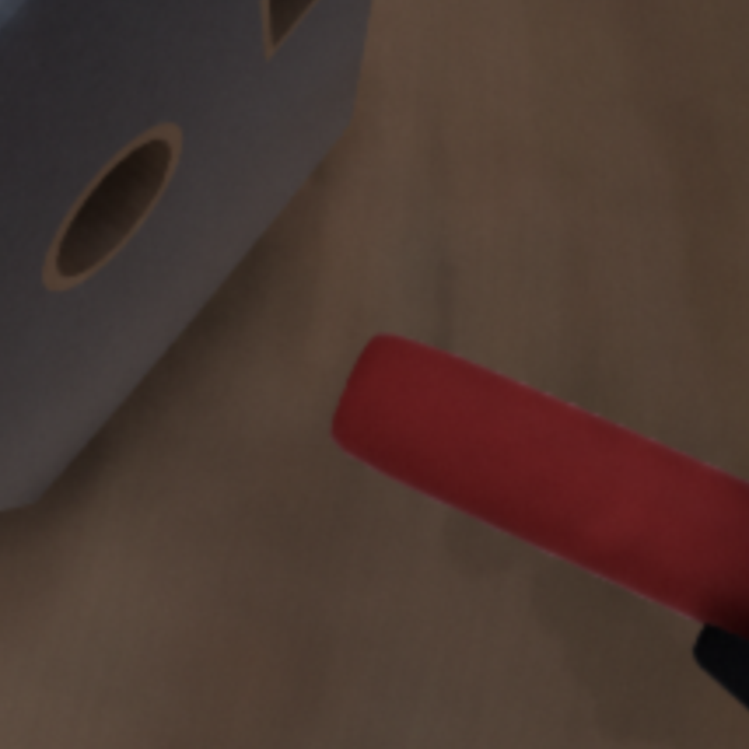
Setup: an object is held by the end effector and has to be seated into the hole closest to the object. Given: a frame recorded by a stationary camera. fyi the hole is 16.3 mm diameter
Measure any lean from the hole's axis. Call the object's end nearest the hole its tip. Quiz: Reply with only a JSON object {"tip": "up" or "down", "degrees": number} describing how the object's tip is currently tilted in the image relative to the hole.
{"tip": "down", "degrees": 15.2}

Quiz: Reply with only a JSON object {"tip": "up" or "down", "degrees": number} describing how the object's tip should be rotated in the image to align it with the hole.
{"tip": "up", "degrees": 15.2}

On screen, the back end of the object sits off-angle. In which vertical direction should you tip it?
Down

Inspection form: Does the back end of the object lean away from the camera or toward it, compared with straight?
The back end leans 9.6° toward the camera.

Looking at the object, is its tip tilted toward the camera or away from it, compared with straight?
away

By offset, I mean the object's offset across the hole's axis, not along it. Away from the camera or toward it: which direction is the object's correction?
Toward the camera.

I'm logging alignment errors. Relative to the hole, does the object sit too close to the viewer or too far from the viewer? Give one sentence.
It sits too far from the viewer.
